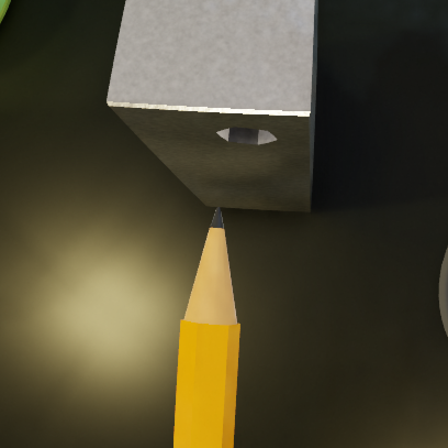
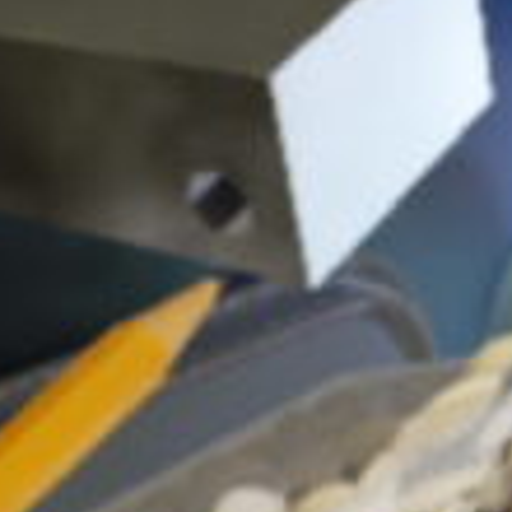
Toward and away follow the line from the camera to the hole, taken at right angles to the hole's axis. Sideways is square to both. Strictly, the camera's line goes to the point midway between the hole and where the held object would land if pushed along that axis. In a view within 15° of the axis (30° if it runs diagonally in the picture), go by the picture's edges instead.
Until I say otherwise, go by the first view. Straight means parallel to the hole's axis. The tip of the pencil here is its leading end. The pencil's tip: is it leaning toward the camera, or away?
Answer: toward
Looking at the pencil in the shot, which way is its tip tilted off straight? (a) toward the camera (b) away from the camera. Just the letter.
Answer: a
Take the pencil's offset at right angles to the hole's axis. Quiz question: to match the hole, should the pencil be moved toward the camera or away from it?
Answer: Away from it
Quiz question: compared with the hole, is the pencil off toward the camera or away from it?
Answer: Toward it
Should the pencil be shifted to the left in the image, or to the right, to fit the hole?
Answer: It should be shifted to the right.
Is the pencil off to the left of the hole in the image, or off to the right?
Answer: It's off to the left.
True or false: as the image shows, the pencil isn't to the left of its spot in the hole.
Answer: False
